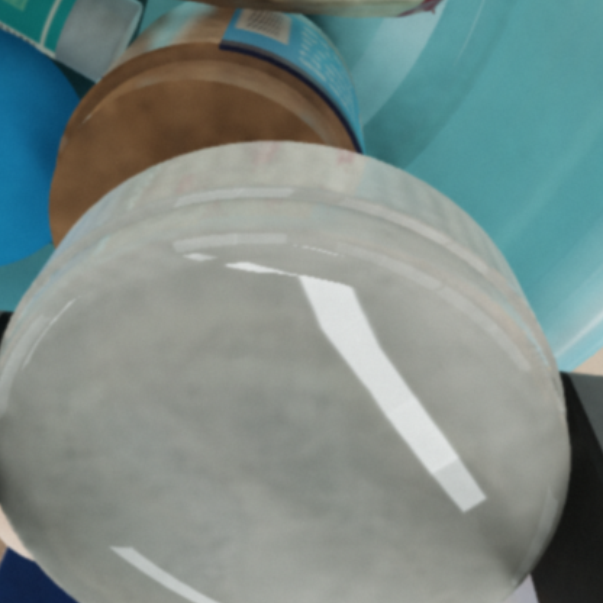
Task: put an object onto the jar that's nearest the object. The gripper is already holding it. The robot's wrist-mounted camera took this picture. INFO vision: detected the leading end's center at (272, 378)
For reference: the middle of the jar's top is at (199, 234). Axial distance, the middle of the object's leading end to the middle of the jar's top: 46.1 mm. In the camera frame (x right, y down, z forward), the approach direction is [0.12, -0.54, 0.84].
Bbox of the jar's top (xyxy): [49, 78, 357, 358]
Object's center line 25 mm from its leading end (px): (261, 510)
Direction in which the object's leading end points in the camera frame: [0.12, -0.50, 0.86]
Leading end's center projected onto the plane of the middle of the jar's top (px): (286, 229)
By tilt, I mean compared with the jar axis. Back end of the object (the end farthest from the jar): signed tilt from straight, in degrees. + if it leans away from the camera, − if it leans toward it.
-3°
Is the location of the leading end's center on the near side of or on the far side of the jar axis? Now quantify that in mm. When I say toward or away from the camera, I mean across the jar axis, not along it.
Near side, 5 mm
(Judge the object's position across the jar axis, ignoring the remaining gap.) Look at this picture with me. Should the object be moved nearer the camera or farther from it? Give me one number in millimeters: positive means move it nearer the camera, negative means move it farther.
-5 mm
